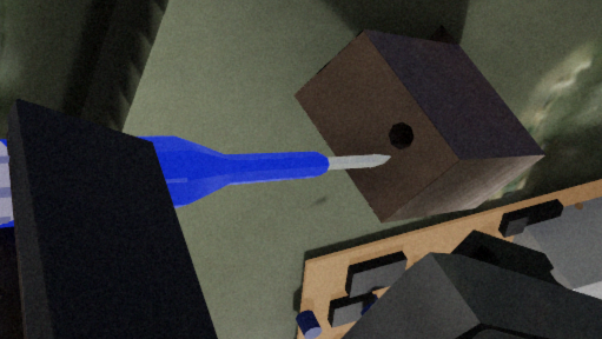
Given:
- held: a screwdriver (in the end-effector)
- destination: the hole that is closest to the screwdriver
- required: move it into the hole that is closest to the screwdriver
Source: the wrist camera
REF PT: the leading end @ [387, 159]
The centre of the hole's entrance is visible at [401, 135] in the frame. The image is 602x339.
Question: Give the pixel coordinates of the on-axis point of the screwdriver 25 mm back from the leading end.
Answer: [327, 163]
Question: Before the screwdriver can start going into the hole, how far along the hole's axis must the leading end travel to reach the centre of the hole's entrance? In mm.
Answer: 1.5 mm
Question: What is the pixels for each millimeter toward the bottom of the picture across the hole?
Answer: 4.1
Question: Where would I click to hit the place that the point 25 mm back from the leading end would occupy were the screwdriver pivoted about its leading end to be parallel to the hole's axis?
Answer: [337, 162]
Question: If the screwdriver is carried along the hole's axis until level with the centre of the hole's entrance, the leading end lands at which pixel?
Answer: [390, 159]
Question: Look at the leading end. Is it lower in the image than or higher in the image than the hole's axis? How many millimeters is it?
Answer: 5.8 mm lower
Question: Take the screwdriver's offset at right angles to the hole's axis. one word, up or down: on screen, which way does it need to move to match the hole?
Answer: up
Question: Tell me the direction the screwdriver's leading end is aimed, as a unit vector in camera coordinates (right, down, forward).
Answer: [0.71, -0.01, 0.70]
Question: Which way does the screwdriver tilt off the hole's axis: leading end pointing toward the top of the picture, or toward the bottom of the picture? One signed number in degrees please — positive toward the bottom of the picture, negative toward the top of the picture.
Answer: 0
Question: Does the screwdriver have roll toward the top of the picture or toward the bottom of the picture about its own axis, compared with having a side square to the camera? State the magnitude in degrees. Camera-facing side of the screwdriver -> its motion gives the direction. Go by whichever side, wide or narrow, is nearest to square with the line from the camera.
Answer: 34° up
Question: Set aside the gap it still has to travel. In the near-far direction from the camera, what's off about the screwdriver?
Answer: It's too far from the camera.
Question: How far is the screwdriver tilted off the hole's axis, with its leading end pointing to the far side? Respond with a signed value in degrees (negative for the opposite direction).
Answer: -7
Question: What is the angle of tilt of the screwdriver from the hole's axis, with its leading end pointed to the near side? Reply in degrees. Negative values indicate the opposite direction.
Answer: 7
